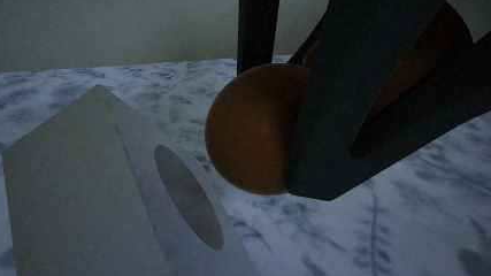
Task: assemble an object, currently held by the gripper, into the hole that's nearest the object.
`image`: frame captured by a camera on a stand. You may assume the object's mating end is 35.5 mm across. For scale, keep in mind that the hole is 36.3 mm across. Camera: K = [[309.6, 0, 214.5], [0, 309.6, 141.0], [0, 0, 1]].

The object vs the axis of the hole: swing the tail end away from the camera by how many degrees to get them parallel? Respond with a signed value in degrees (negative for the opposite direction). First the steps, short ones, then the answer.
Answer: Leading end at (212,164)
50 mm back along its center line: (370,73)
If it were straight, that would be at (367,64)
The difference has a component of 2.4 px away from the camera
At about 1.6 px/mm, that's 2.4 / 1.6 = 1.5 mm
Its tail end leans asin(1.5 / 50) = 2° that way, so its leading end points towards the camera
So: -2
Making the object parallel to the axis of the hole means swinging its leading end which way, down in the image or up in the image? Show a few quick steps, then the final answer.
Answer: Leading end at (212,164)
50 mm back along its center line: (370,73)
If it were straight, that would be at (367,64)
The difference has a component of 8.8 px down in the image
At about 3.7 px/mm, that's 8.8 / 3.7 = 2.4 mm
Its tail end leans asin(2.4 / 50) = 3° that way, so its leading end points up in the image
So: Down
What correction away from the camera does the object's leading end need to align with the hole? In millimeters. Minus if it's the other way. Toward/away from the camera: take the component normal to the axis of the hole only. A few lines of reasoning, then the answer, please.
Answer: Leading end at (212,164), hole at (190,194)
Gap along the axis ≈ 11.4 mm
Pushed straight in, it lands at (179,185)
Its miss has a component of 4.3 px towards the camera
Scale that way ≈ 0.91 px/mm
Offset = 4.3 / 0.91 = 4.7 mm
So: 4.7
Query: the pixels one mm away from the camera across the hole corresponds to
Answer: 0.9
